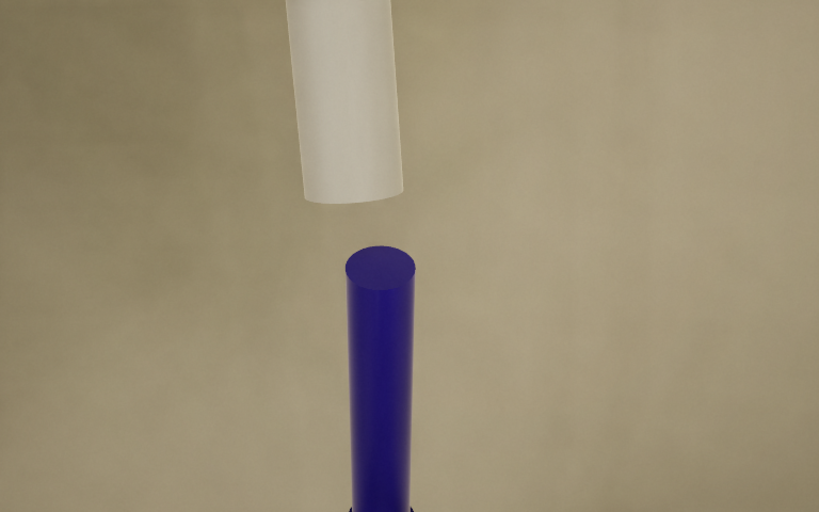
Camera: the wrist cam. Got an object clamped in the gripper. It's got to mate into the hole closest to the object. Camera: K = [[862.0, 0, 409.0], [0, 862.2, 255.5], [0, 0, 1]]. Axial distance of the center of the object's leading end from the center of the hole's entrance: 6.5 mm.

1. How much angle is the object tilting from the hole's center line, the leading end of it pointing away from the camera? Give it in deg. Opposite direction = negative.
-24
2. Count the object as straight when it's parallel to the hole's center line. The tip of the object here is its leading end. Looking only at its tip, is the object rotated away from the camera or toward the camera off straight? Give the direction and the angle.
Toward the camera, 24°
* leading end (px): [380, 267]
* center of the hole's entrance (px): [354, 193]
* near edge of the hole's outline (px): [354, 201]
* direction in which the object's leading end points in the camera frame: [0.02, -0.78, -0.62]
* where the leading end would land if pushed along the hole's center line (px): [374, 191]
